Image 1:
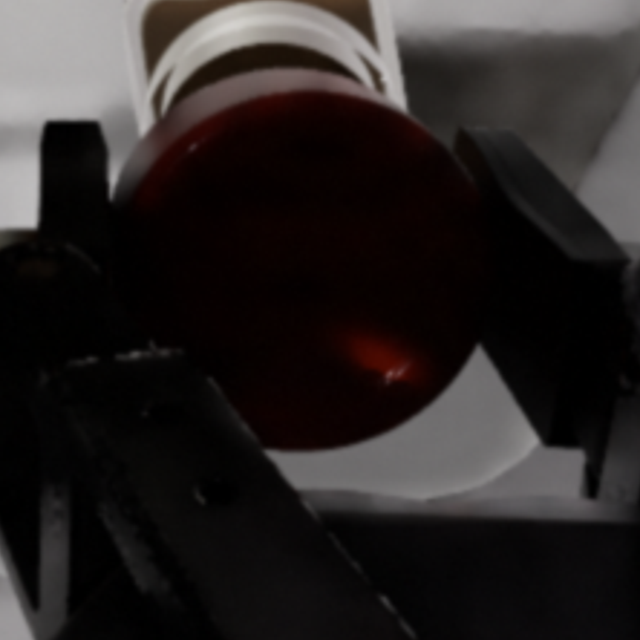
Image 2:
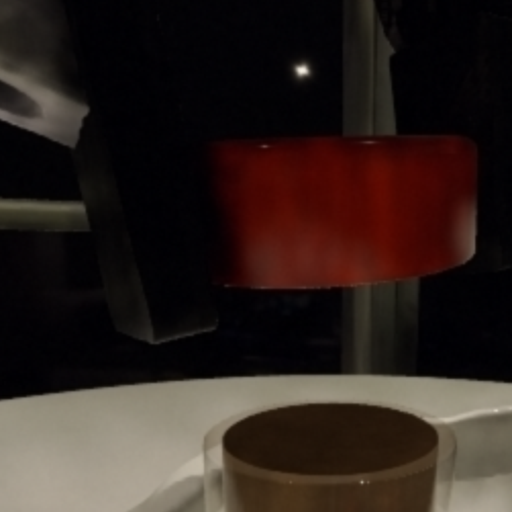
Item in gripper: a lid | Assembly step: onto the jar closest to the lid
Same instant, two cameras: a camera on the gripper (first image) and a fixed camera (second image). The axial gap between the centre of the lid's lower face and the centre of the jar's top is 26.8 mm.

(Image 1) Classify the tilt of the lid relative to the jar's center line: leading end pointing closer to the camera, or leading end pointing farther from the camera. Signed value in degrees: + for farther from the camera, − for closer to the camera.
6

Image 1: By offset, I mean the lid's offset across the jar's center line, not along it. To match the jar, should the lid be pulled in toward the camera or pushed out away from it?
Pulled in

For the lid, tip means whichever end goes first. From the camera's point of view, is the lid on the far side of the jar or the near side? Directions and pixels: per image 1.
The far side

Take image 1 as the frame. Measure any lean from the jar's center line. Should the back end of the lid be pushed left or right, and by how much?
Left, 9°

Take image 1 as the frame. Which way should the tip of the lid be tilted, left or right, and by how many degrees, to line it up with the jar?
Right, 9 degrees

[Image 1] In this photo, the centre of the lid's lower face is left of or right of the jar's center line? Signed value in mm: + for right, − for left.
0.3

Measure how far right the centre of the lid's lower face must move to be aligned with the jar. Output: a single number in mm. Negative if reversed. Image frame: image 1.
-0.3
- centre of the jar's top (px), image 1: [271, 150]
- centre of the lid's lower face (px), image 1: [280, 238]
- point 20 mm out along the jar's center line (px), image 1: [275, 203]
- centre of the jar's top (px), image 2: [331, 430]
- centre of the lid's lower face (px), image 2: [323, 252]
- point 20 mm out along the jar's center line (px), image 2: [333, 300]
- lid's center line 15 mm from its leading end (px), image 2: [317, 144]
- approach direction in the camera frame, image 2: [-0.02, 0.99, 0.16]
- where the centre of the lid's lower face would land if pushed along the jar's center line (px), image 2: [322, 427]
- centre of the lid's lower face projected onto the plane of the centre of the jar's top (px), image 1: [274, 162]

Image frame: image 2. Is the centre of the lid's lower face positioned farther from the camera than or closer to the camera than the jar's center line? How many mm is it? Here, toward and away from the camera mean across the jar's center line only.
farther, 1.3 mm

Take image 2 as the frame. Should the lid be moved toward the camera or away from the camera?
toward the camera
